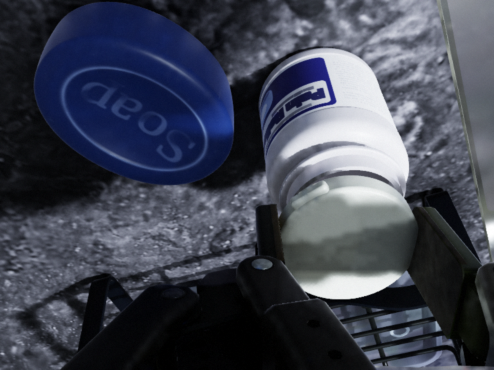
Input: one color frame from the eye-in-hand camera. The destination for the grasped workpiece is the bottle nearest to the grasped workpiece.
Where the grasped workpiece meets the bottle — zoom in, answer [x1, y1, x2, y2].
[220, 100, 490, 370]
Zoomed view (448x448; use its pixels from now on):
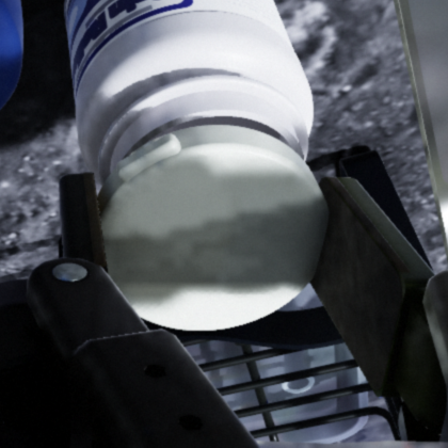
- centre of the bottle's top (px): (208, 182)
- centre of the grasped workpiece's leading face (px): (205, 220)
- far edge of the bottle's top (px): (223, 242)
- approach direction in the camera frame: [-0.05, -0.68, 0.73]
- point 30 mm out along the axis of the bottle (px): (241, 308)
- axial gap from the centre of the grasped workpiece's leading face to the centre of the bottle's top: 7.3 mm
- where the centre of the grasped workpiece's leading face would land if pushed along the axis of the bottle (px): (198, 193)
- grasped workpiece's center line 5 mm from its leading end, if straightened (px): (210, 240)

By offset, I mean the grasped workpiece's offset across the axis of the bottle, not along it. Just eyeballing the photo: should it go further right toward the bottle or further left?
It should go further right.

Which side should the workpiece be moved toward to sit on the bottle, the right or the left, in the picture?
right

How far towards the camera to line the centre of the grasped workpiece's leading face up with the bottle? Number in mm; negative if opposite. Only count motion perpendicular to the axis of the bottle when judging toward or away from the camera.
2.3

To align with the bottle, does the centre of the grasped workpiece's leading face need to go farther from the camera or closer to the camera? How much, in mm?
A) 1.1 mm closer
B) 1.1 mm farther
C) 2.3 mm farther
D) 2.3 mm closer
D

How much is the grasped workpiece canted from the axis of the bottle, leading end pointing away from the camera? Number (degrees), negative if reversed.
10

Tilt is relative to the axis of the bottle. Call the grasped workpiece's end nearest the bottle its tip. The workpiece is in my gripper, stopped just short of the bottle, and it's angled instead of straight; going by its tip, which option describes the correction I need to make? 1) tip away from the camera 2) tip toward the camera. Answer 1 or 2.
2
